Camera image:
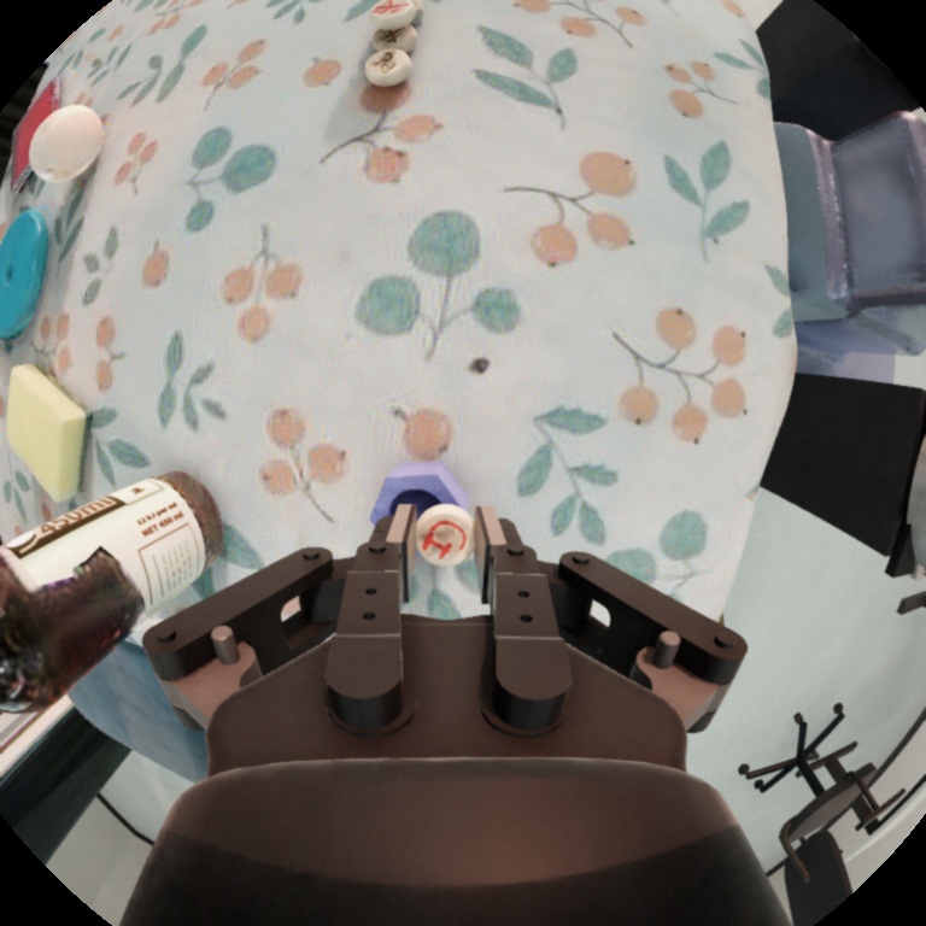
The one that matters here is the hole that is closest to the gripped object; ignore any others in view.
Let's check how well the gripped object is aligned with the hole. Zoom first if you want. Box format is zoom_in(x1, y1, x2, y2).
zoom_in(320, 440, 540, 660)
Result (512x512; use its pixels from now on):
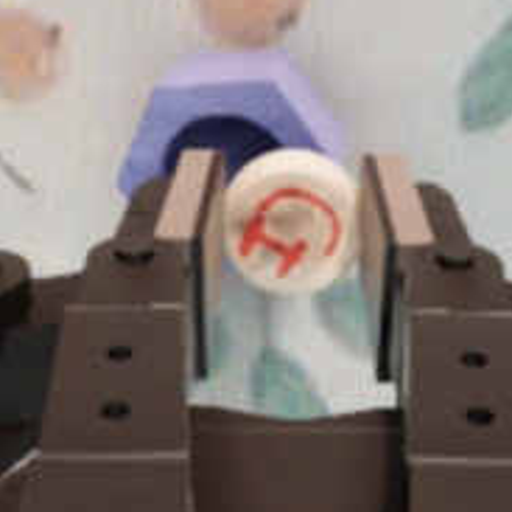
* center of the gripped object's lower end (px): (292, 210)
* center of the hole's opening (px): (225, 180)
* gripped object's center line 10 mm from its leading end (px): (292, 235)
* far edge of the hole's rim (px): (207, 238)
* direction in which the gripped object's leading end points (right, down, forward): [-0.03, -0.24, 0.97]
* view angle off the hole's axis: 24°
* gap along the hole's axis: 12 mm
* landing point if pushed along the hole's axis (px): (299, 183)
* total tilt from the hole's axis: 5°
